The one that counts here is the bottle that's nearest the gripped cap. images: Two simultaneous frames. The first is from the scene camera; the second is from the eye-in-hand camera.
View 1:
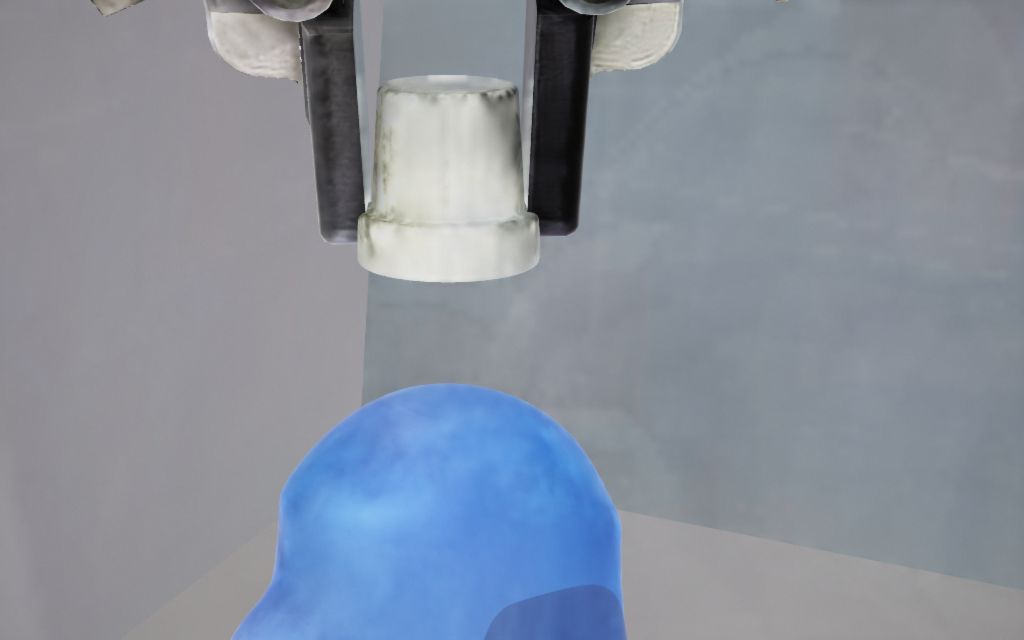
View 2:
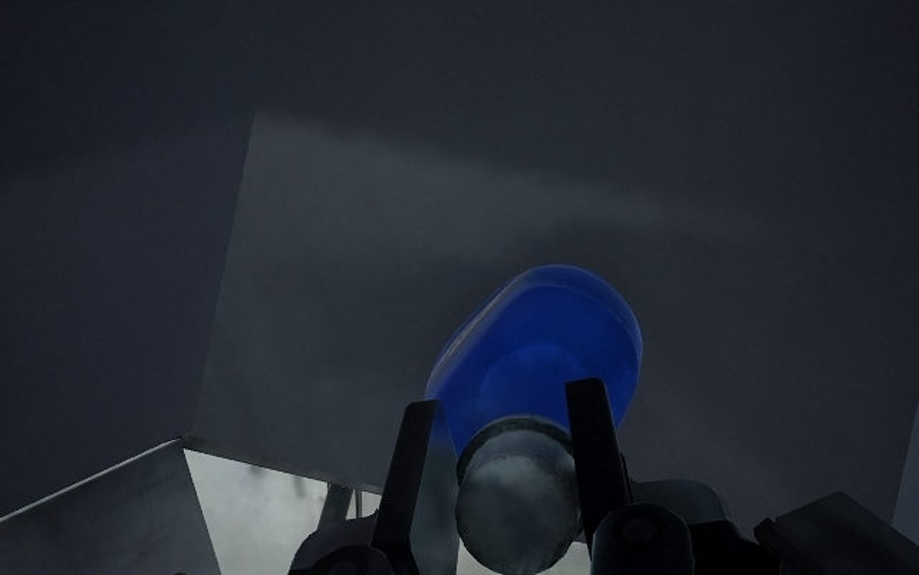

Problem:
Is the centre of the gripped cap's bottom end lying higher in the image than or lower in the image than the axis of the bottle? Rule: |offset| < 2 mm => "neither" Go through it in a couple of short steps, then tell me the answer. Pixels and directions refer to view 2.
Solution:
Leading end at [525, 480], bottle at [524, 422]
Gap along the axis ≈ 21.8 mm
Pushed straight on, it lands at [525, 455]
Its miss has a component of 33.5 px toward the bottom of the picture
Scale that way ≈ 4.7 px/mm
Offset = 33.5 / 4.7 = 7.1 mm
So: Lower
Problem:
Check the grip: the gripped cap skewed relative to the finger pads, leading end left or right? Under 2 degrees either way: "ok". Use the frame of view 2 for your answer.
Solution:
ok
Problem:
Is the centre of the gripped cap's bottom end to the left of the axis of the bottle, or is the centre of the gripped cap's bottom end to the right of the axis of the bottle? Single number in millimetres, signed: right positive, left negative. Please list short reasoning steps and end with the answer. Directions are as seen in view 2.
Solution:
Leading end at [525, 480], bottle at [524, 422]
Gap along the axis ≈ 21.8 mm
Pushed straight on, it lands at [525, 455]
Its miss has a component of 1.4 px right
Scale that way ≈ 4.72 px/mm
Offset = 1.4 / 4.72 = 0.3 mm
So: 0.3
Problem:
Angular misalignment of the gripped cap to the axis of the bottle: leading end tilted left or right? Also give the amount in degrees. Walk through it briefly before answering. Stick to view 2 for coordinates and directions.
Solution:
Leading end at [525, 480]
20 mm back along its center line: [517, 508]
If it were straight, that would be at [525, 510]
The difference has a component of 7.7 px left
At about 6.16 px/mm, that's 7.7 / 6.16 = 1.2 mm
Its back end leans asin(1.2 / 20) = 3° that way, so its leading end points right
So: 3 degrees right
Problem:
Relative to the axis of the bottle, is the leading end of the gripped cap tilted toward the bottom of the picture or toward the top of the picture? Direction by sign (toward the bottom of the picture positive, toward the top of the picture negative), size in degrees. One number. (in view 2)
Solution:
0
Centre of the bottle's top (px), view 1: [446, 392]
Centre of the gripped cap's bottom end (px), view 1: [448, 261]
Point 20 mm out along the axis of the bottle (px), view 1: [454, 261]
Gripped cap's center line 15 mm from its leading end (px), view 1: [448, 155]
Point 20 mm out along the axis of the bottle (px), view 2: [524, 440]
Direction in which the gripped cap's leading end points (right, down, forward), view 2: [0.14, 0.00, 0.99]
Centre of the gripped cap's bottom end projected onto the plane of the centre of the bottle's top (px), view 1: [439, 408]
